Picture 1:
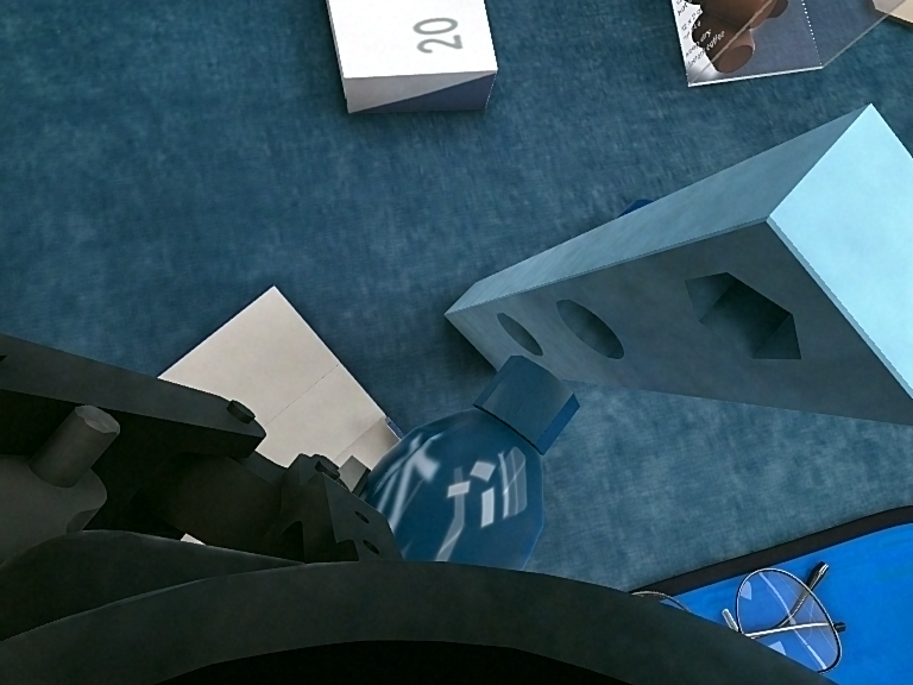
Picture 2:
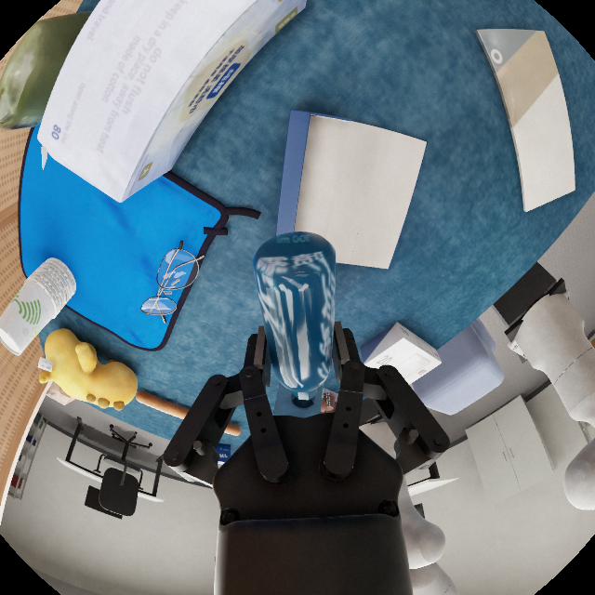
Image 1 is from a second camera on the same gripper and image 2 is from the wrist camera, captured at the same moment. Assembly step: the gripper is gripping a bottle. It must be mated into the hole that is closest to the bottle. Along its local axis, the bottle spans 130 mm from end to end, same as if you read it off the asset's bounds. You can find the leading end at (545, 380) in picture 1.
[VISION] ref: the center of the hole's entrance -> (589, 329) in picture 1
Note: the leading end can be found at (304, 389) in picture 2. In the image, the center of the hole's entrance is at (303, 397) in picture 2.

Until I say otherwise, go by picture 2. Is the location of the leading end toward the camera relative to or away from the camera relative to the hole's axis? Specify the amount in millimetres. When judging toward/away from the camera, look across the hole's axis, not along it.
3 mm toward
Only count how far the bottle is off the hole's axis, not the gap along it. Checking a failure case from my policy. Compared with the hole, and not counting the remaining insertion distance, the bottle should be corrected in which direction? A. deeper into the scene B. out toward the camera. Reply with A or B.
A
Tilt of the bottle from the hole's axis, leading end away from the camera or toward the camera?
Away
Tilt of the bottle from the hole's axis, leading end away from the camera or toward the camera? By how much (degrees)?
2 degrees away
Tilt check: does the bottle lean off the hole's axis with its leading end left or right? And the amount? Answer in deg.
6 degrees right
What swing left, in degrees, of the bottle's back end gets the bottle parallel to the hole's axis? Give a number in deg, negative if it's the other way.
-6
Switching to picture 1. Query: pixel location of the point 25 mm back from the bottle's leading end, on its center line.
(486, 459)
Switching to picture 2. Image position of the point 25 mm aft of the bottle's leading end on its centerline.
(303, 372)
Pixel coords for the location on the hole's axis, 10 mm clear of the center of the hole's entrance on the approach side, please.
(304, 391)
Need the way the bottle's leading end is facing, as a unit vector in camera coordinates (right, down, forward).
[0.06, 0.77, 0.63]
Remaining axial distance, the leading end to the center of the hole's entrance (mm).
19 mm
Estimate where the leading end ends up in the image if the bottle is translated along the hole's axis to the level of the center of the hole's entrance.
(303, 400)
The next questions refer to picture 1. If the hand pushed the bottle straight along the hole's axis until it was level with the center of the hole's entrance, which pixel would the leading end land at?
(593, 328)
